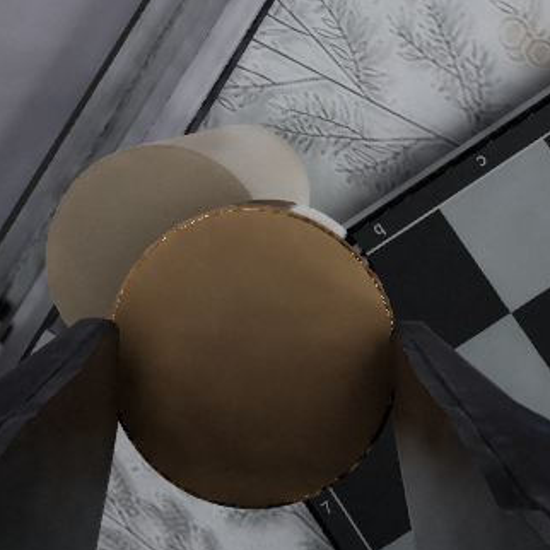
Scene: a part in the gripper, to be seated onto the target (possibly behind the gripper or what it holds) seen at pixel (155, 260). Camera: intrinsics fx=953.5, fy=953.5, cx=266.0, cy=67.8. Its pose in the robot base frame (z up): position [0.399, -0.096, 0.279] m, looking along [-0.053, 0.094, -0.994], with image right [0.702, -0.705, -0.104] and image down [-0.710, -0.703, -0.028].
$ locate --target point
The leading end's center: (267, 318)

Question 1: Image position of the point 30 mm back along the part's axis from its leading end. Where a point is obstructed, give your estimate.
(253, 347)
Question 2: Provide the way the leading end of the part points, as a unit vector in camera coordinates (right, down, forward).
[0.07, 0.11, 0.99]
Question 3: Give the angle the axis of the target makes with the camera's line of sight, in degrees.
16 degrees
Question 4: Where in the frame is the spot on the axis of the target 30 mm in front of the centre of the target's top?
(112, 293)
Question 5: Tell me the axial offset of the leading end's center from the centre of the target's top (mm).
3 mm
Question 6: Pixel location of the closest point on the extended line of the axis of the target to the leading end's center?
(152, 262)
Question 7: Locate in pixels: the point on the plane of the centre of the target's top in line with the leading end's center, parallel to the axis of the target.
(269, 314)
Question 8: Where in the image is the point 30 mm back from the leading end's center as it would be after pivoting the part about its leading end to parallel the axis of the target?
(246, 364)
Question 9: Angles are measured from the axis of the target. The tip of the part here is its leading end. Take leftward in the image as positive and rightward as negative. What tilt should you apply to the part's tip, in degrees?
-2°
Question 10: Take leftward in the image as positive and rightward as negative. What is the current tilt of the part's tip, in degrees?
2°
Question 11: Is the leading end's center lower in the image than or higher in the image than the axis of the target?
Lower
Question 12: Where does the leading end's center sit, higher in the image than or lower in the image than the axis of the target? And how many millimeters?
Lower, 10 mm
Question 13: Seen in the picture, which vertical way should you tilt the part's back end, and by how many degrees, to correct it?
Down, 5°
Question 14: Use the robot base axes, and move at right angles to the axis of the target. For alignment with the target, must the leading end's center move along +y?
Yes
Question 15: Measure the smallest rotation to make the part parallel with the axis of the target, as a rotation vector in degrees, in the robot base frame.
[2, -5, 0]
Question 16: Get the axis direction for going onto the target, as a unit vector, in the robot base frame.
[0.00, 0.00, -1.00]
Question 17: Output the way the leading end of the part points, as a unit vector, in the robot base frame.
[-0.08, -0.03, -1.00]
